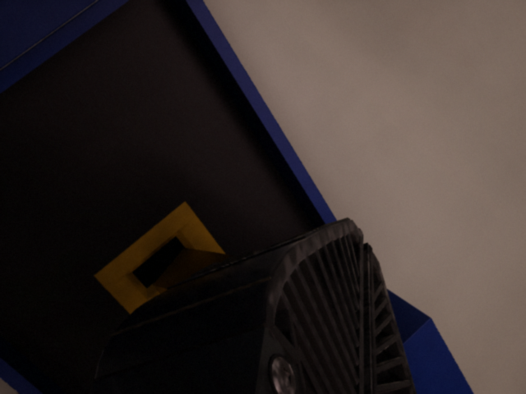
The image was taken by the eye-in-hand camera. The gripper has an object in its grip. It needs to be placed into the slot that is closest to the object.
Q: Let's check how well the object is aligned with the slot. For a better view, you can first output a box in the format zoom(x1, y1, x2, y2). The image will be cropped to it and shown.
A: zoom(80, 190, 220, 330)
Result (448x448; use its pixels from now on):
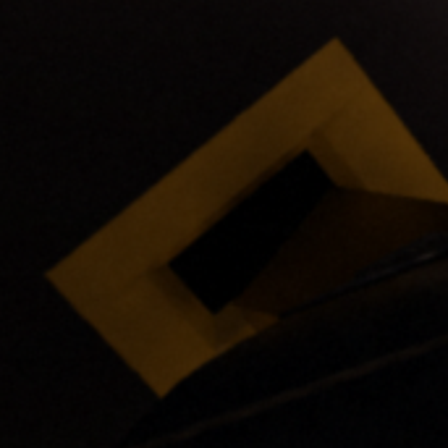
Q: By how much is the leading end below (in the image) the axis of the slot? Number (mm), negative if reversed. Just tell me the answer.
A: 0.8
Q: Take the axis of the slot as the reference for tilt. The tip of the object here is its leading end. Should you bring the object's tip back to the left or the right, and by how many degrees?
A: The right, 16°
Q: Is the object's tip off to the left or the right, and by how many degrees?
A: The left, 16°
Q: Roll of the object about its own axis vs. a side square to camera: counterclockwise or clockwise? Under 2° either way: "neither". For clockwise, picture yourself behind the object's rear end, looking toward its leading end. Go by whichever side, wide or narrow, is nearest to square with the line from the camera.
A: clockwise
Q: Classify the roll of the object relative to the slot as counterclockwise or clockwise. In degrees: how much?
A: 1° counterclockwise
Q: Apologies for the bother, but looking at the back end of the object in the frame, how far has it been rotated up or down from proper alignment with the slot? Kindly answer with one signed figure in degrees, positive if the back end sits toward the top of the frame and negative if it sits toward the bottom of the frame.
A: +13°
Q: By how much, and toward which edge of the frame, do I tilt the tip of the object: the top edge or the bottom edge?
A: 13° toward the top edge
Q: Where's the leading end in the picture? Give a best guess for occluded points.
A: x=301, y=265
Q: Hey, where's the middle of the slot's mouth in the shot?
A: x=266, y=239
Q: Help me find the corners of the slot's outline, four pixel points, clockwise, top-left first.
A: x=153, y=270, x=316, y=137, x=373, y=210, x=216, y=341
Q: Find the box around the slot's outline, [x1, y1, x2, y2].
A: [153, 137, 373, 341]
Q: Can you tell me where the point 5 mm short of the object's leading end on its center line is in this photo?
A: x=341, y=272
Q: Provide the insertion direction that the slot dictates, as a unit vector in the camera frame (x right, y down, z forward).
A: [-0.44, -0.28, 0.85]
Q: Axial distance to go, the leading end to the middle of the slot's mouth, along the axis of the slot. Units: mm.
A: 3.4 mm
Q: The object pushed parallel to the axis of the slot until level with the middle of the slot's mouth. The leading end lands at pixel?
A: x=286, y=246
